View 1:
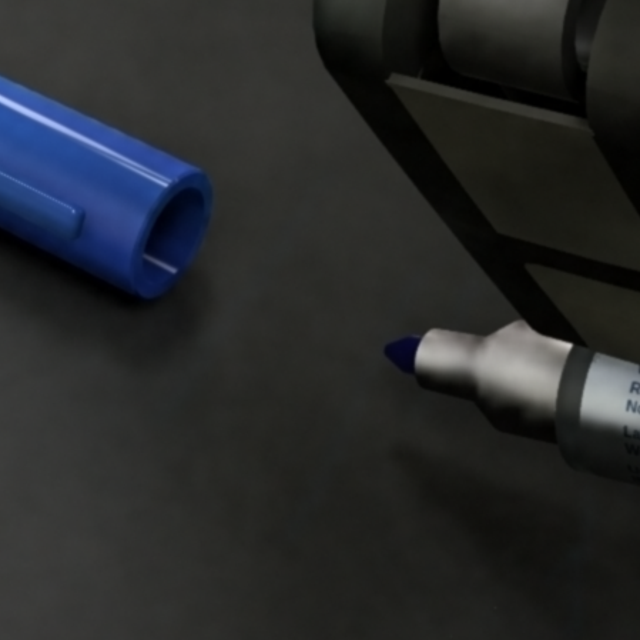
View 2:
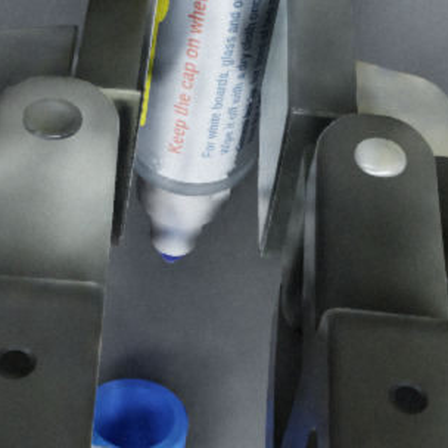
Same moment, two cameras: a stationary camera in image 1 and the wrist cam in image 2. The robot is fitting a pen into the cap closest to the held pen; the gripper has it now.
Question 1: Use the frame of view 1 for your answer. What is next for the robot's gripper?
Swing the pen's rear end 12° down in the image and 13° away from the camera, pivoting on its leading end. Then guide it straight in.
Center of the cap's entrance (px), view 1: [173, 235]
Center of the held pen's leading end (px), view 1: [385, 349]
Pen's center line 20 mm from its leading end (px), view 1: [534, 380]
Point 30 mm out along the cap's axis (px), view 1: [379, 336]
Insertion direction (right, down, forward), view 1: [-0.83, -0.41, 0.39]
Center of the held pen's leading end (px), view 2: [170, 259]
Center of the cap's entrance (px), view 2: [133, 417]
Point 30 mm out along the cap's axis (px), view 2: [157, 267]
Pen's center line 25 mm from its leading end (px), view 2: [188, 154]
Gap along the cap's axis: 31.9 mm
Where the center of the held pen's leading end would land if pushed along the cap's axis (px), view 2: [143, 419]
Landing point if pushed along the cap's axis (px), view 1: [166, 241]

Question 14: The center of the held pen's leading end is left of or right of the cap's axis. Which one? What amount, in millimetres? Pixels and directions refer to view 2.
1.6 mm right
